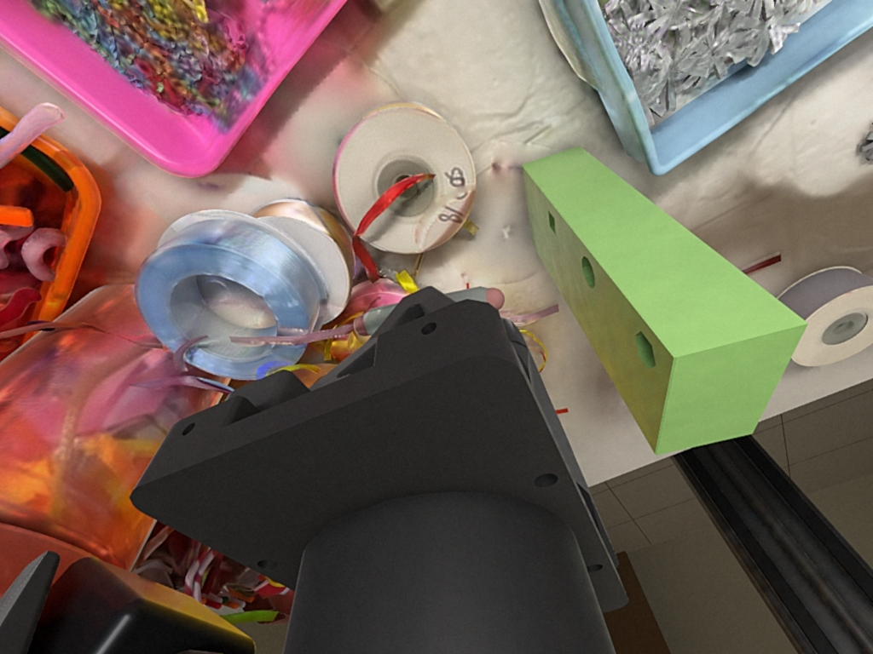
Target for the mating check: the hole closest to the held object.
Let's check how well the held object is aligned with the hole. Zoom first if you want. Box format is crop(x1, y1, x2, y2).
crop(440, 190, 630, 380)
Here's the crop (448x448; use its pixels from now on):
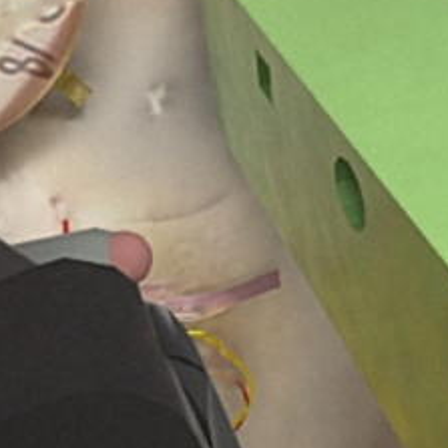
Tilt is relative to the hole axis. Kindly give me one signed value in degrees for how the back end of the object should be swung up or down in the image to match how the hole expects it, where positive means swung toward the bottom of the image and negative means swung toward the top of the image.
+5°
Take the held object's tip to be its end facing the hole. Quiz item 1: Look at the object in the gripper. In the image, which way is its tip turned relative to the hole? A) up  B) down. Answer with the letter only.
B
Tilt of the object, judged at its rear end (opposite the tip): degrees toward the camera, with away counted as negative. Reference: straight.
-22°
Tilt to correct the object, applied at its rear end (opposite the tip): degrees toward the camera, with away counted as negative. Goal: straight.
22°
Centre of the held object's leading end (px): (150, 253)
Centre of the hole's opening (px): (349, 194)
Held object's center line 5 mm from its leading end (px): (120, 259)
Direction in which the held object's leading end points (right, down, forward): [0.87, -0.15, -0.47]
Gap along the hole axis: 33 mm
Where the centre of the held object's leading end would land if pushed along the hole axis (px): (357, 194)
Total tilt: 22°
